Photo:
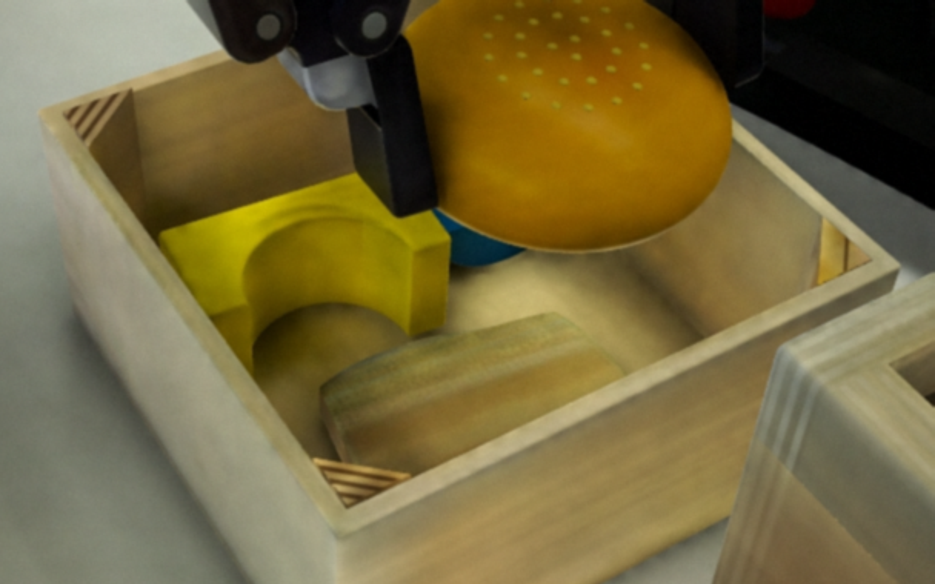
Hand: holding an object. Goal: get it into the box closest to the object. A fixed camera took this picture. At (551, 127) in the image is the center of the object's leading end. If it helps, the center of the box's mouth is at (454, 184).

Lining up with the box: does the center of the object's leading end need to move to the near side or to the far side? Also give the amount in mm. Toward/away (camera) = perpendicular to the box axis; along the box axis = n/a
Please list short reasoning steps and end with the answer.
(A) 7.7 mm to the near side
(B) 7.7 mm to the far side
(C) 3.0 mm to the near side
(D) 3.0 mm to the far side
Leading end at (551, 127), box at (454, 184)
Gap along the axis ≈ 15.0 mm
Pushed straight in, it lands at (545, 182)
Its miss has a component of 9.5 px to the far side
Scale that way ≈ 3.16 px/mm
Offset = 9.5 / 3.16 = 3.0 mm
Answer: C
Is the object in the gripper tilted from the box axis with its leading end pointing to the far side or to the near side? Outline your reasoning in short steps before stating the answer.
If it were straight, the object would be seen about 51° from end-on
It's seen about 46° from end-on
Its top leans 51 - 46 = 5° to the near side, so its leading end points to the far side
Answer: far side
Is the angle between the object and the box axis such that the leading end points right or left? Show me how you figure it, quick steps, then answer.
Leading end at (551, 127)
20 mm back along its center line: (566, 53)
If it were straight, that would be at (560, 47)
The difference has a component of 6.2 px right
At about 5.17 px/mm, that's 6.2 / 5.17 = 1.2 mm
Its top leans asin(1.2 / 20) = 3° that way, so its leading end points left
Answer: left
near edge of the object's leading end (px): (542, 255)
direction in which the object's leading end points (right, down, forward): [-0.09, 0.63, 0.77]
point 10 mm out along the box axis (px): (457, 147)
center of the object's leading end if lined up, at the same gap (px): (458, 128)
